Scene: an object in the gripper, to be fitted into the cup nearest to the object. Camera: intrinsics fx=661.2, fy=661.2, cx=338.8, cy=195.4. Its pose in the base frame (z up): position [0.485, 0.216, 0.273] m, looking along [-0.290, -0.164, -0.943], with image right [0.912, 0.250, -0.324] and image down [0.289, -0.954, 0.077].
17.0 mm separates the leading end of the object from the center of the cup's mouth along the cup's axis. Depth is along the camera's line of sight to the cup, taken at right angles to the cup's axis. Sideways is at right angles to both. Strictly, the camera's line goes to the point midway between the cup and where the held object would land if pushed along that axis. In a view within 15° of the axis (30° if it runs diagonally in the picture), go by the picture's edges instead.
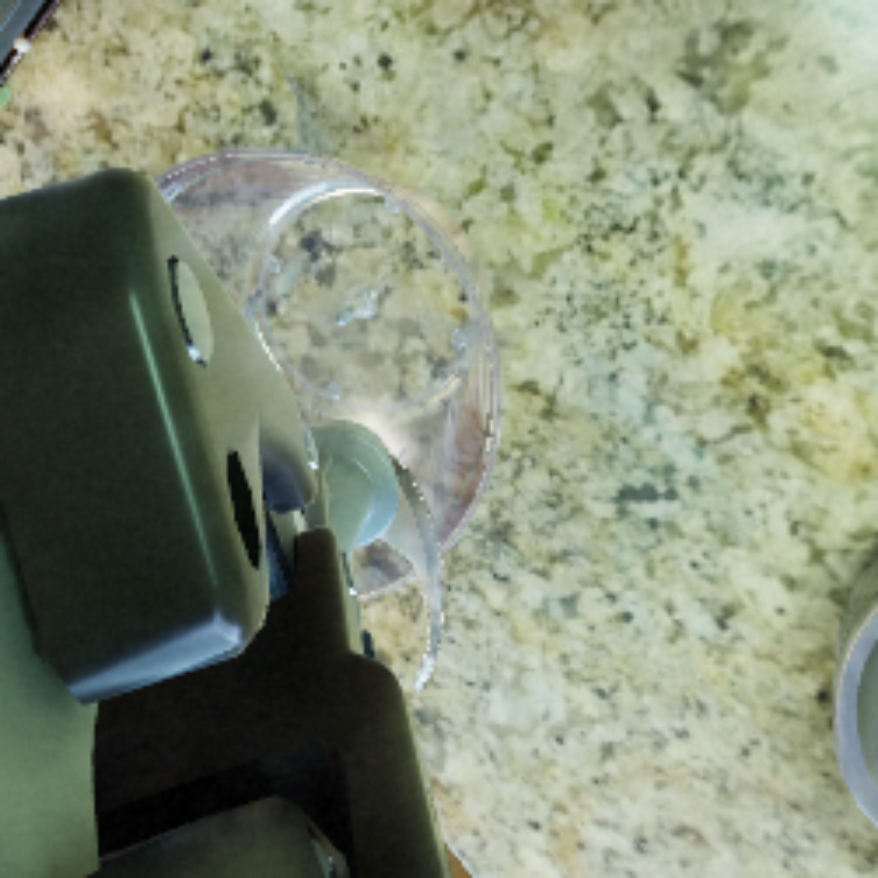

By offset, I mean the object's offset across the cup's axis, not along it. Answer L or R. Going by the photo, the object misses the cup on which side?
R
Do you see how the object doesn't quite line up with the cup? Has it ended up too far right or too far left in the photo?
It's ended up too far right.
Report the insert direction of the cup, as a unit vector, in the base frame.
[0.00, 0.00, -1.00]
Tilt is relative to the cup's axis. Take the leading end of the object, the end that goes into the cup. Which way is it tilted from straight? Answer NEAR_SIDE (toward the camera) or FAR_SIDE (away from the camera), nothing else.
FAR_SIDE
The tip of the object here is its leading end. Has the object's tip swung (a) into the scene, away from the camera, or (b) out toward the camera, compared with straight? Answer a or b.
a
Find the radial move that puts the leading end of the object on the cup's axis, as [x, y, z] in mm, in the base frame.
[-34.0, 5.1, 0.0]
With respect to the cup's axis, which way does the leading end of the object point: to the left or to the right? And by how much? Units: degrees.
4° left
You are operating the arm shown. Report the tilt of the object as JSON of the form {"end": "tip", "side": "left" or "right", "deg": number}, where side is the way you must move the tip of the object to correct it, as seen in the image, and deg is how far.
{"end": "tip", "side": "right", "deg": 4}
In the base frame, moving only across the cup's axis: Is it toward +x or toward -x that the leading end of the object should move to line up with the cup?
-x
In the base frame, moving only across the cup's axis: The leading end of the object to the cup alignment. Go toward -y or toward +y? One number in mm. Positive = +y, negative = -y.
5.1
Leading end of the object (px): (346, 470)
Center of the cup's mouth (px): (262, 379)
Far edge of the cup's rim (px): (140, 515)
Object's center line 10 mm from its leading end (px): (338, 489)
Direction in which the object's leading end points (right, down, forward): [0.20, -0.03, 0.98]
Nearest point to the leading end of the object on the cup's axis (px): (234, 401)
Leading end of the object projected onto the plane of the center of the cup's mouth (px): (366, 441)
